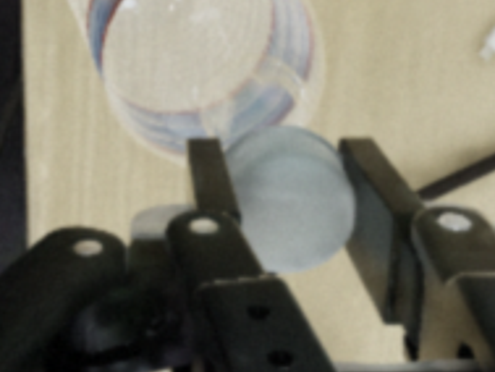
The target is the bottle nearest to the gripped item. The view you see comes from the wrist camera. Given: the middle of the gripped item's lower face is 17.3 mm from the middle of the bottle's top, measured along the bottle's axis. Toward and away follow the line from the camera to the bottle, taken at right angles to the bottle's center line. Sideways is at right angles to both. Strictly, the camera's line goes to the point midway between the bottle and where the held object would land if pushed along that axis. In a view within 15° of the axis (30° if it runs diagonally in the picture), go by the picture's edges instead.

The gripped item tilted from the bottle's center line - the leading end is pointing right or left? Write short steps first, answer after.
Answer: Leading end at [278, 188]
10 mm back along its center line: [287, 211]
If it were straight, that would be at [295, 211]
The difference has a component of 6.5 px left
At about 5.02 px/mm, that's 6.5 / 5.02 = 1.3 mm
Its back end leans asin(1.3 / 10) = 7° that way, so its leading end points right
Answer: Right
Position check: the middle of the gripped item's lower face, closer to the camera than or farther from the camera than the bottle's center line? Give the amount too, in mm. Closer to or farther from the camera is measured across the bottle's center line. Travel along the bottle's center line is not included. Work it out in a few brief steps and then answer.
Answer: Leading end at [278, 188], bottle at [268, 124]
Gap along the axis ≈ 17.3 mm
Pushed straight on, it lands at [253, 154]
Its miss has a component of 13.5 px farther from the camera
Scale that way ≈ 3.81 px/mm
Offset = 13.5 / 3.81 = 3.5 mm
Answer: 3.5 mm farther
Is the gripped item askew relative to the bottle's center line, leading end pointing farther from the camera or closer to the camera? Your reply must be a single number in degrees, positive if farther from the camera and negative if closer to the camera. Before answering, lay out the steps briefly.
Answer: If it were straight, the gripped item would be seen about 34° from end-on
It's seen about 28° from end-on
Its back end leans 34 - 28 = 6° closer to the camera, so its leading end points farther from the camera
Answer: 6
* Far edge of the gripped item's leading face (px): [317, 237]
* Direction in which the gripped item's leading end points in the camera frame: [0.02, -0.30, 0.95]
